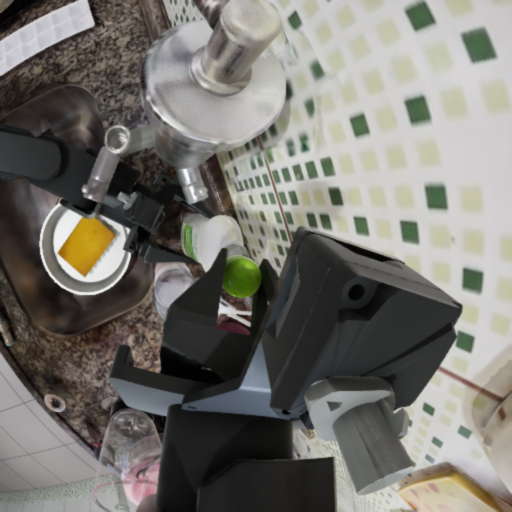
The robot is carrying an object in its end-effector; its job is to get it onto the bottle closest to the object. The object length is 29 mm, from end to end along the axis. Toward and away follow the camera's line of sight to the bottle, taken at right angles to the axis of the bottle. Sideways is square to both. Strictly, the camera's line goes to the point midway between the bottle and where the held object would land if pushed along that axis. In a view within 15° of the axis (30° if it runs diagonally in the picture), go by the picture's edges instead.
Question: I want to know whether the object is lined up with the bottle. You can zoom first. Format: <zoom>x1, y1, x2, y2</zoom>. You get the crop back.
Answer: <zoom>180, 220, 300, 340</zoom>
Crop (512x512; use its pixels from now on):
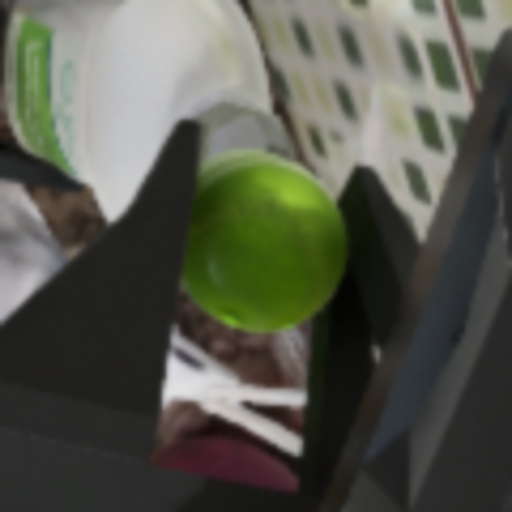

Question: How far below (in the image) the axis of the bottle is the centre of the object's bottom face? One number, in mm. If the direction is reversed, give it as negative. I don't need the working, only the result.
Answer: 11.4

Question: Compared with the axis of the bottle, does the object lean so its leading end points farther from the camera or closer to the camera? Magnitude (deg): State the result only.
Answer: farther, 13.5 deg

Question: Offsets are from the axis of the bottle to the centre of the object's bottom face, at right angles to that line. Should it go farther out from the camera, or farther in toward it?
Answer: Farther out from the camera, 10.2 mm.

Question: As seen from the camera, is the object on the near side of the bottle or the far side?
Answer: near

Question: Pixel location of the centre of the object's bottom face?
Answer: [244, 228]

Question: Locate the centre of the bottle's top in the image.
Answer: [248, 157]

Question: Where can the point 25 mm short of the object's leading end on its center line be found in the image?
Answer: [265, 251]

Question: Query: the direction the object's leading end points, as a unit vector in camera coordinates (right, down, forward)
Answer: [-0.19, -0.07, 0.98]

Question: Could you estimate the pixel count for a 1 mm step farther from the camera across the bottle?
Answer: 4.6

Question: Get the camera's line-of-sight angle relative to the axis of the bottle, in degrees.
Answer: 21.5 deg

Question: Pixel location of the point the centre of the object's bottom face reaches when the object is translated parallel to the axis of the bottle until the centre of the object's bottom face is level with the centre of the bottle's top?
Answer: [178, 181]
